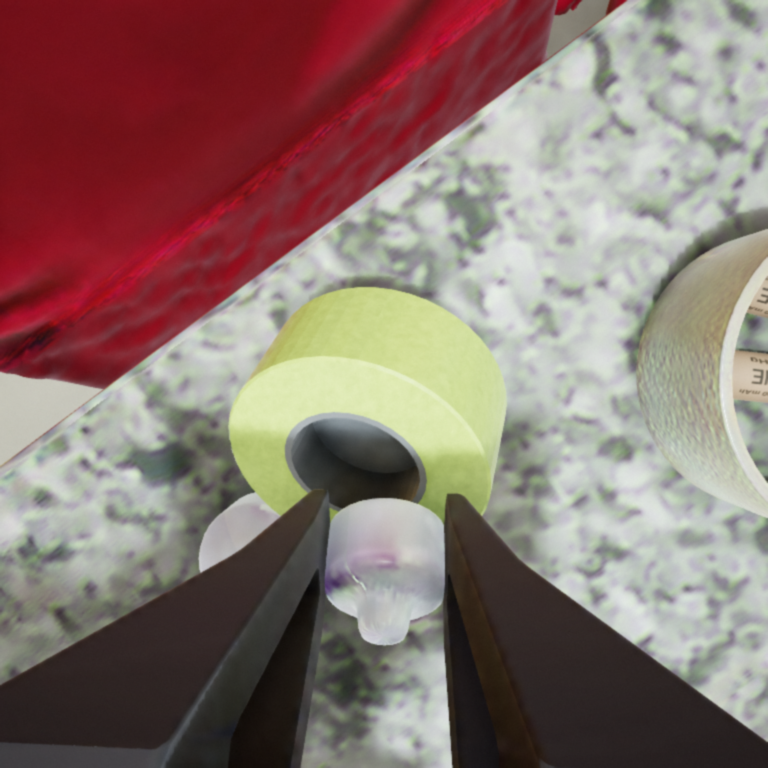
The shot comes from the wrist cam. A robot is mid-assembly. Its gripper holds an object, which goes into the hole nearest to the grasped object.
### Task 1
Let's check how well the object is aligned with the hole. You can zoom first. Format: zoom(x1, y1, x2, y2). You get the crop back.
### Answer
zoom(240, 320, 630, 710)
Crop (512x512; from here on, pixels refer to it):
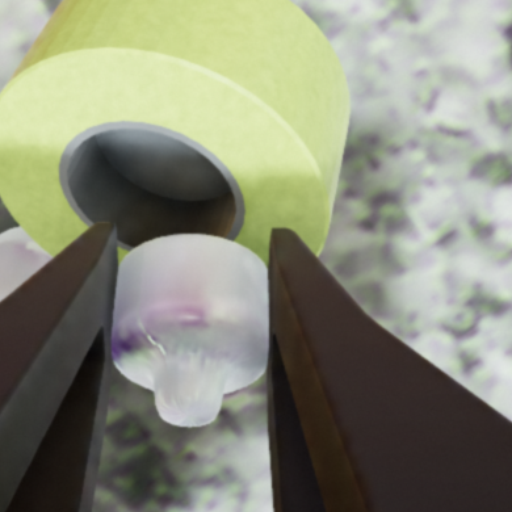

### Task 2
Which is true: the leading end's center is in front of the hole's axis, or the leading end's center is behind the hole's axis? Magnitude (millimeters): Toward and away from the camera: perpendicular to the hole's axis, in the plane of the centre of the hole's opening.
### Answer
Behind, 0.5 mm

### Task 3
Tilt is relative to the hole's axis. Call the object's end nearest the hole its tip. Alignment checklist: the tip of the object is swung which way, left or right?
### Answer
left

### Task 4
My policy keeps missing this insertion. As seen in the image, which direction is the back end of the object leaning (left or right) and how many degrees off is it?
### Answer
Right, 13.2 degrees
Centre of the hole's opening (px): [150, 195]
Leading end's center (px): [193, 278]
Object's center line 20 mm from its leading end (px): [188, 408]
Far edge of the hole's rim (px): [133, 247]
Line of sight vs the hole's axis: 49.0°
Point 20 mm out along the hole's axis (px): [108, 297]
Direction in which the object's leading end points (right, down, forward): [0.04, -0.69, 0.73]
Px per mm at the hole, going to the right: 6.4
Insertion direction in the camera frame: [0.26, -0.61, 0.75]
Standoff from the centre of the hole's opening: 11.6 mm
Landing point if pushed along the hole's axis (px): [212, 220]
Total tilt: 13.2°
